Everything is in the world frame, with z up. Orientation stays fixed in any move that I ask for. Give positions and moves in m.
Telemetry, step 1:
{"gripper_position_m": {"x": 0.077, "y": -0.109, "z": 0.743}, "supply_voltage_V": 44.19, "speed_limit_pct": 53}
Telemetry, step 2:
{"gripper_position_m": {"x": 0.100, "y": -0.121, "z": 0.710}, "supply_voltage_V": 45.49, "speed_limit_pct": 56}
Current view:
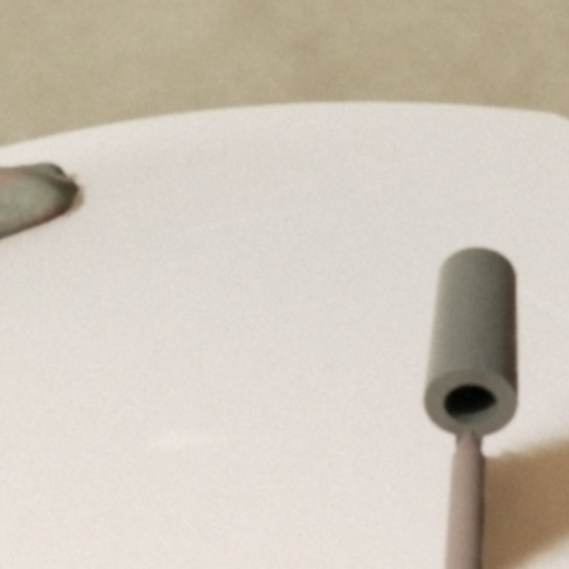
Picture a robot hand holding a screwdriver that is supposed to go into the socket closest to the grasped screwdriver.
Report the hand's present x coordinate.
0.100
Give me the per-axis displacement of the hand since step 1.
{"x": 0.023, "y": -0.012, "z": -0.033}
